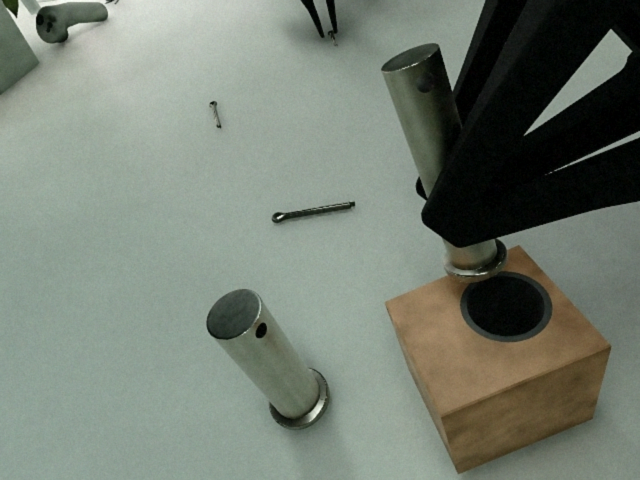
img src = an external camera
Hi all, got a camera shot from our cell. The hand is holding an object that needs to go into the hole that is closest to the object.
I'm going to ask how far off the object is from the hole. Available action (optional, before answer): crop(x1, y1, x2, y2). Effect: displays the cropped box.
crop(290, 20, 640, 370)
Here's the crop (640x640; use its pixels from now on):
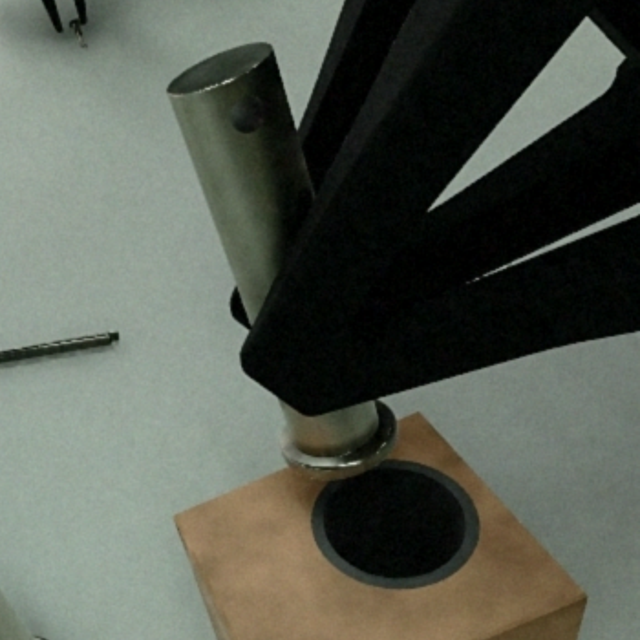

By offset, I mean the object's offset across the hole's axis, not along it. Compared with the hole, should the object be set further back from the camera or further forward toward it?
Further forward

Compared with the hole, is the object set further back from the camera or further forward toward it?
Further back

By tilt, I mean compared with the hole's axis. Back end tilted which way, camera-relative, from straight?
Away from the camera.

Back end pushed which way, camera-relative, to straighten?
Toward the camera.

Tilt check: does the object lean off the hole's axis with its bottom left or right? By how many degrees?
9° right

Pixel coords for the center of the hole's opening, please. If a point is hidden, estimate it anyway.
(392, 520)

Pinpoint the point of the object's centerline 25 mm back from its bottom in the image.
(298, 316)

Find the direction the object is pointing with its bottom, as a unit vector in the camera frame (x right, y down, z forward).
[0.41, 0.76, 0.51]

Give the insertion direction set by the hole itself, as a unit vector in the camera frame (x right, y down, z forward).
[0.31, 0.67, 0.67]

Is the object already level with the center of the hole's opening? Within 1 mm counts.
no

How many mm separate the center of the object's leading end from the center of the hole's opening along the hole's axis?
13 mm

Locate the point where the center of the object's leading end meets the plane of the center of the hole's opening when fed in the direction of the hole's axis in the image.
(344, 488)

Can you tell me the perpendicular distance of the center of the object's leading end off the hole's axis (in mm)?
10
